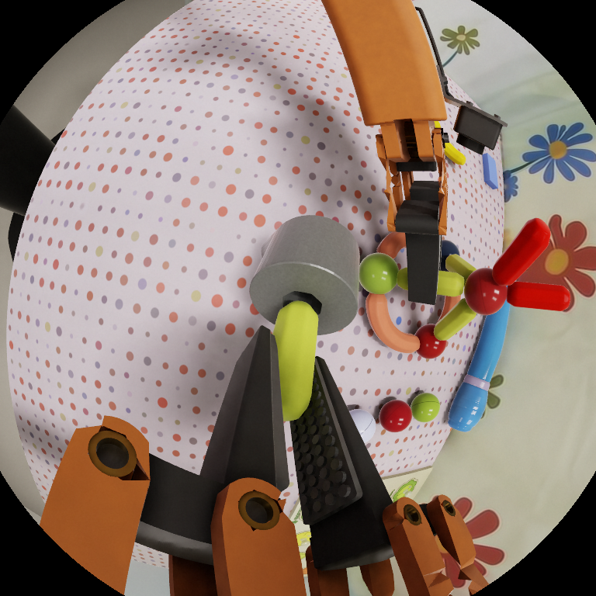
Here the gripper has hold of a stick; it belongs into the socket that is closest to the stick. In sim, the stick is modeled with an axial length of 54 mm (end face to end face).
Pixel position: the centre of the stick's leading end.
x=299, y=310
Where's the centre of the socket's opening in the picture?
x=301, y=305
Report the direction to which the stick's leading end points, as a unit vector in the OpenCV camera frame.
[0.12, -0.59, 0.80]
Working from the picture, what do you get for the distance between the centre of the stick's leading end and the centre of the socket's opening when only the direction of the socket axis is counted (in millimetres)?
2.2 mm
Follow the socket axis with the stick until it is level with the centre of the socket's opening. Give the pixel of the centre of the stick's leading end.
x=300, y=307
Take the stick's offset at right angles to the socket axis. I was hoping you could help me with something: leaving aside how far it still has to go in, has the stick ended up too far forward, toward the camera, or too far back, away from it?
back
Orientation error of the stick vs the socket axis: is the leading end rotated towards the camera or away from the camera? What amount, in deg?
away, 13°
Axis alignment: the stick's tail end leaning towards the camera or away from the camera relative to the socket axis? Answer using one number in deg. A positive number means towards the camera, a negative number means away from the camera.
13
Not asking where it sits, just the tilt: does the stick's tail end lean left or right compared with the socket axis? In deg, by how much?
right, 2°
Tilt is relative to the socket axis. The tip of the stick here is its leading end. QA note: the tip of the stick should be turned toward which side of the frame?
Right
